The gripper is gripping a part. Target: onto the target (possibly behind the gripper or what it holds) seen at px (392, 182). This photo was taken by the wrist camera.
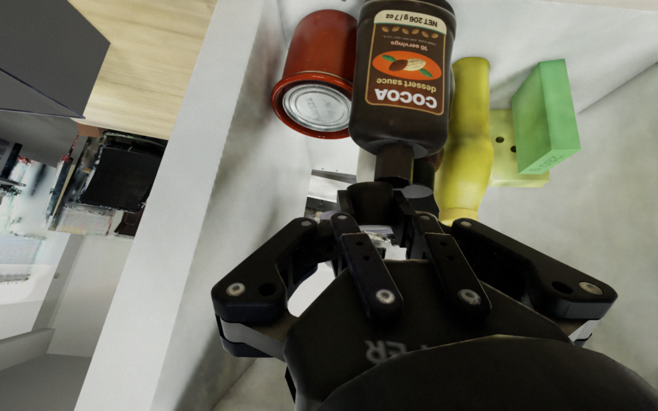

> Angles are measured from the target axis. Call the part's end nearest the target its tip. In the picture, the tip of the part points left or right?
left
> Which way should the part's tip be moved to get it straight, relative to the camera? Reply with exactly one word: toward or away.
away
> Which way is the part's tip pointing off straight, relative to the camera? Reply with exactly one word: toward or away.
toward
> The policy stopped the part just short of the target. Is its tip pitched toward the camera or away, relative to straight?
Its tip is pitched toward the camera.
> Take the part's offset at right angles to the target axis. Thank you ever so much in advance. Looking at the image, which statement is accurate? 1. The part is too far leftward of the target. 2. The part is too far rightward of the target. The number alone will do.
1
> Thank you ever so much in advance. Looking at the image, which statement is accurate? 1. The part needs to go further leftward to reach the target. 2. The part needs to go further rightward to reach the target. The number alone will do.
2
